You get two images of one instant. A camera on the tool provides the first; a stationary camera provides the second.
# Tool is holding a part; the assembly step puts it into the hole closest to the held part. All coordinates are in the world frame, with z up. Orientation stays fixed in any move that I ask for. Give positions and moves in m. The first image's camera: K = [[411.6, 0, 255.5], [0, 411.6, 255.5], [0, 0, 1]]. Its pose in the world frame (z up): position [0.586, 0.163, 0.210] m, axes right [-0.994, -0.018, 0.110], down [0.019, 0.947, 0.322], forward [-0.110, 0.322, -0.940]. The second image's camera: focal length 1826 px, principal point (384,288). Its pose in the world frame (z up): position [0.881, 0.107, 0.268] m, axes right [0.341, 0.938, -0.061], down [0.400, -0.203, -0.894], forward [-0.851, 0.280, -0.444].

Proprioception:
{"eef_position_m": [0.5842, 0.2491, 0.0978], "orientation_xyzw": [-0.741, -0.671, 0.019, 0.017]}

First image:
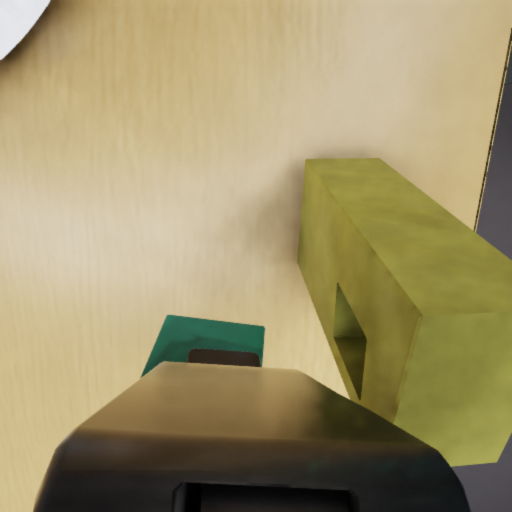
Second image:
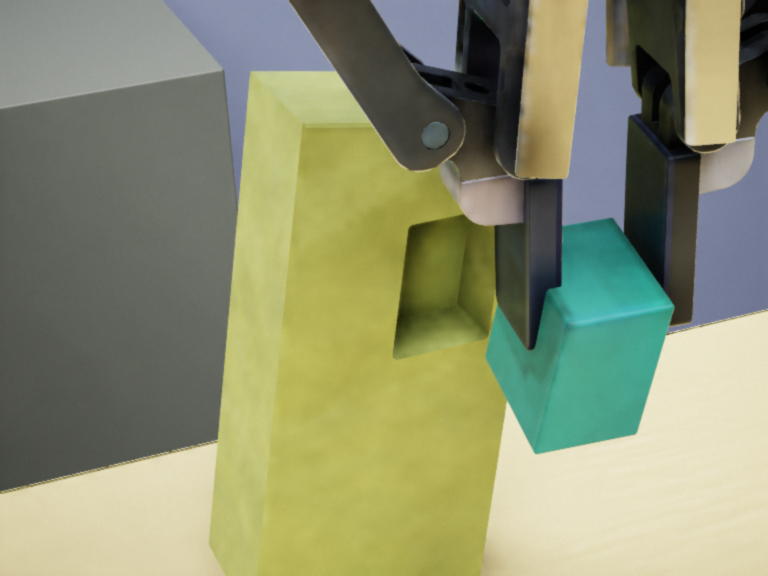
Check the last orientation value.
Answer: [-0.741, -0.671, 0.019, 0.017]
